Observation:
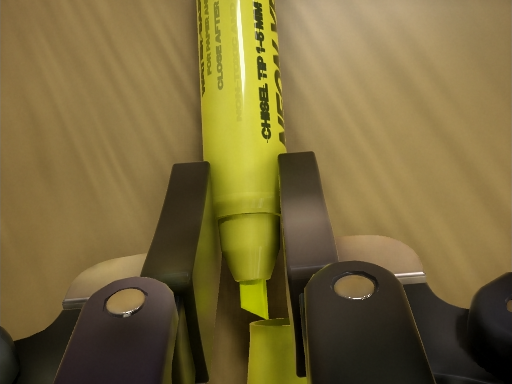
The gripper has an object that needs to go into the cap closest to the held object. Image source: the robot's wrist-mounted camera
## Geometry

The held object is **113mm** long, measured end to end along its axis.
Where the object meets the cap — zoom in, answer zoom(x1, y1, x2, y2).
zoom(130, 170, 330, 370)
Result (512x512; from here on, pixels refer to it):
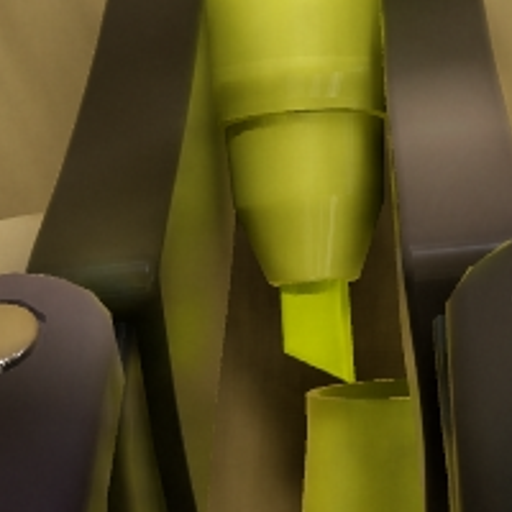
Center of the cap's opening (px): [396, 388]
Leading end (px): [332, 383]
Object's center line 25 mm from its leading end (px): [312, 55]
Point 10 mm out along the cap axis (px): [389, 264]
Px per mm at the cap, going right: 12.3
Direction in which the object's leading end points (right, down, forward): [0.06, 0.98, -0.20]
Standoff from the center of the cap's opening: 1.7 mm
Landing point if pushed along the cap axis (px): [334, 406]
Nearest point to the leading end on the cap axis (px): [395, 367]
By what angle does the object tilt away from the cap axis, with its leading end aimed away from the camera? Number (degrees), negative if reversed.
-5
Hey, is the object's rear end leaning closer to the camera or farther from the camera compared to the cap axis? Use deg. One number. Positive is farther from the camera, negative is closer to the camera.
5
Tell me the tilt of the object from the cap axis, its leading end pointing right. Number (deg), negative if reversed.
0
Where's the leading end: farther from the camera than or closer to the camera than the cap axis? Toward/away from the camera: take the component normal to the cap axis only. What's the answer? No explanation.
Closer
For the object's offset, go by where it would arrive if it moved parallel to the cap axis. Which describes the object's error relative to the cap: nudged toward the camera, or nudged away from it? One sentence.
It's nudged toward the camera.
